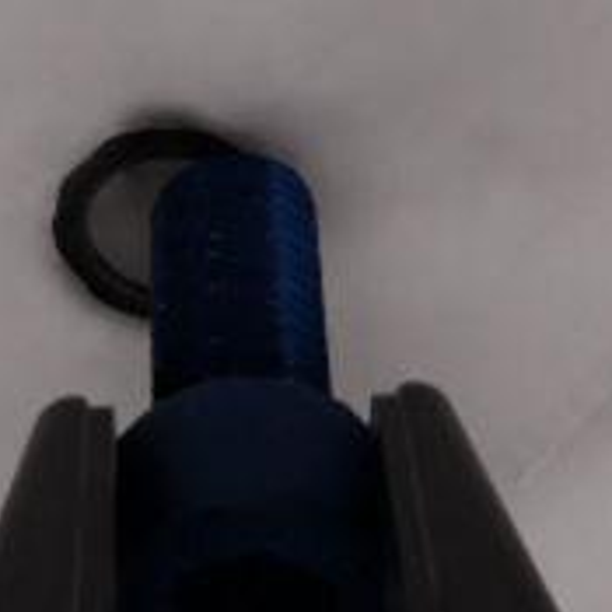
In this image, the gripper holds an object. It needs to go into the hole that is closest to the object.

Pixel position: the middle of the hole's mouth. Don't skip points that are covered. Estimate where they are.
(174, 230)
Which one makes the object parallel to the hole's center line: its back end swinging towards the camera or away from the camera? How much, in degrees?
0 degrees
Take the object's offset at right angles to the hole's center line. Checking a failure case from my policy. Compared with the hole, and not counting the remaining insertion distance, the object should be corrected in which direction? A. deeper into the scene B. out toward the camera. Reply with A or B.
A
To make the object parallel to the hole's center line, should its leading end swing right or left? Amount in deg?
4 degrees right
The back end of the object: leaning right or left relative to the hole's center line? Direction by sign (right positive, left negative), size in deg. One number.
4
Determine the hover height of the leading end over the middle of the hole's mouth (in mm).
1.8
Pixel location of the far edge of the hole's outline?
(169, 299)
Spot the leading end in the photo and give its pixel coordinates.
(233, 213)
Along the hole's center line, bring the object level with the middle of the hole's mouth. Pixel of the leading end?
(234, 193)
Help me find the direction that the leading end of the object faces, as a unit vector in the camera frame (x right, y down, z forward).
[-0.07, -0.56, 0.82]
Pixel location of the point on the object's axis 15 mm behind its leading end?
(242, 409)
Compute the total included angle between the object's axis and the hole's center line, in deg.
4
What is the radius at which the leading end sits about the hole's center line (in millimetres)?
3.8
